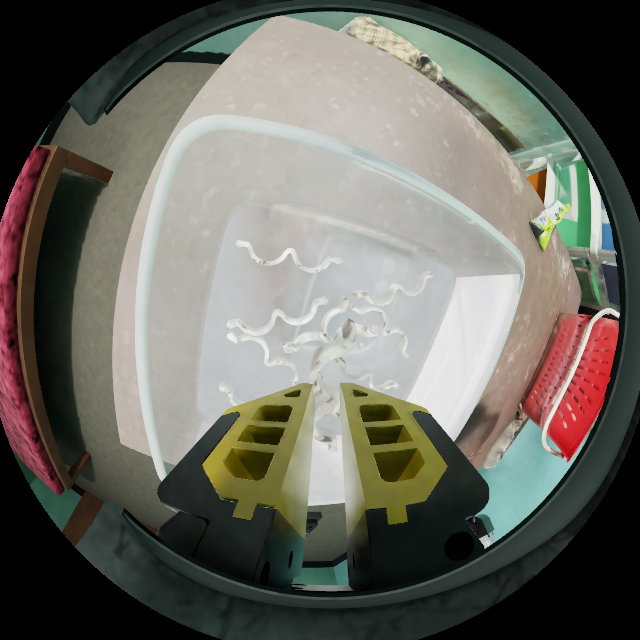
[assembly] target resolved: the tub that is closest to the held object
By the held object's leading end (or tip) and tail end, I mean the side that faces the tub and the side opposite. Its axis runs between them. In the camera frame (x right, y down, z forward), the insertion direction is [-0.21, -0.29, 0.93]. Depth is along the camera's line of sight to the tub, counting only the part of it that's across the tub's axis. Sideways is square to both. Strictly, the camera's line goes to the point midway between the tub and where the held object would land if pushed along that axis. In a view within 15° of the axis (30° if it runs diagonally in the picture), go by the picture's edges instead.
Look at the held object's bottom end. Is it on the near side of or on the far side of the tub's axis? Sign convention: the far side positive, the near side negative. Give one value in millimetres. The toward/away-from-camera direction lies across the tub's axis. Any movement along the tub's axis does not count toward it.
-19.9

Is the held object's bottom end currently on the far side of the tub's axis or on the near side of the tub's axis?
near side

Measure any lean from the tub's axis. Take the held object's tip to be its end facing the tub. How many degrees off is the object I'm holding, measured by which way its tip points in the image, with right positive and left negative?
15°

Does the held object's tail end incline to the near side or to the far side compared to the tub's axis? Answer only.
far side

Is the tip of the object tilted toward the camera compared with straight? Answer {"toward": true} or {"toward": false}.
{"toward": true}
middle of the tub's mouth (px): (363, 395)
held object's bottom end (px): (326, 394)
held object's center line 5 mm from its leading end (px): (326, 402)
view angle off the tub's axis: 43°
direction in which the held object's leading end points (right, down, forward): [0.01, -0.45, 0.89]
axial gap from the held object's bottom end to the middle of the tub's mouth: 9.3 mm
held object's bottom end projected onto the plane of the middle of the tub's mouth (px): (322, 383)
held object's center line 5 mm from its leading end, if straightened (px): (329, 400)
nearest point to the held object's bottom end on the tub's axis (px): (370, 405)
